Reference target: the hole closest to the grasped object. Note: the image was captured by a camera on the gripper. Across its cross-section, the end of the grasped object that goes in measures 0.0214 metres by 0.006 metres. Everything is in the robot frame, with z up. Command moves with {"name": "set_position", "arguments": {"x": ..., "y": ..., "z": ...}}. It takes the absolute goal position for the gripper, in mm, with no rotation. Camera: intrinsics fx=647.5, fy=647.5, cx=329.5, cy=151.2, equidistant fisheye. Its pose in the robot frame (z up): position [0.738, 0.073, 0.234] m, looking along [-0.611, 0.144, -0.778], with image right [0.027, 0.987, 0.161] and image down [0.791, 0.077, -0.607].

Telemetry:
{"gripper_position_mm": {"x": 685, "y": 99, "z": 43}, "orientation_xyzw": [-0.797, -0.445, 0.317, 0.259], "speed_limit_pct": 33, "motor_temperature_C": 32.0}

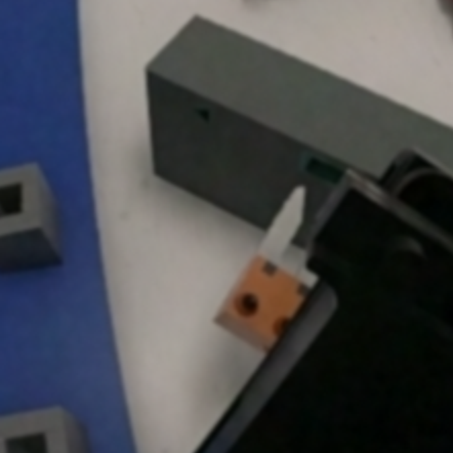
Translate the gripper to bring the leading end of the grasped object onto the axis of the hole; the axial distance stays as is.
{"name": "set_position", "arguments": {"x": 685, "y": 99, "z": 44}}
